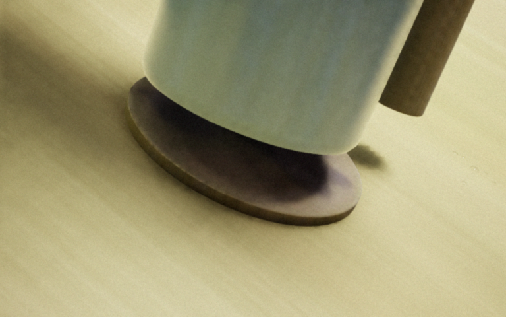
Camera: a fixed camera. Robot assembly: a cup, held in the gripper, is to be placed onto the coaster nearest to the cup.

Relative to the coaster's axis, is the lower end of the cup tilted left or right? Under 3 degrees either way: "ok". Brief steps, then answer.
Lower end at (250, 103)
30 mm back along its center line: (281, 21)
If it were straight, that would be at (285, 26)
The difference has a component of 5.9 px left
At about 3.04 px/mm, that's 5.9 / 3.04 = 1.9 mm
Its top leans asin(1.9 / 30) = 4° that way, so its lower end points right
Final answer: Right
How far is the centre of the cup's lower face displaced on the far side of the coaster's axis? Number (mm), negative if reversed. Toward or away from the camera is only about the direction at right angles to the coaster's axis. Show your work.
Lower end at (250, 103), coaster at (248, 137)
Gap along the axis ≈ 13.1 mm
Pushed straight on, it lands at (235, 134)
Its miss has a component of 3.5 px closer to the camera
Scale that way ≈ 1.2 px/mm
Offset = 3.5 / 1.2 = 2.9 mm
Final answer: -2.9
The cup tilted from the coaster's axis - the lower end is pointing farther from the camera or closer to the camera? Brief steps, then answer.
Lower end at (250, 103)
30 mm back along its center line: (281, 21)
If it were straight, that would be at (285, 26)
The difference has a component of 3.7 px farther from the camera
At about 0.89 px/mm, that's 3.7 / 0.89 = 4.2 mm
Its top leans asin(4.2 / 30) = 8° that way, so its lower end points closer to the camera
Final answer: Closer
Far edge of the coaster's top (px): (267, 94)
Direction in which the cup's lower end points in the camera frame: [-0.35, 0.89, 0.31]
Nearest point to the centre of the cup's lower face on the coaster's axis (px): (263, 105)
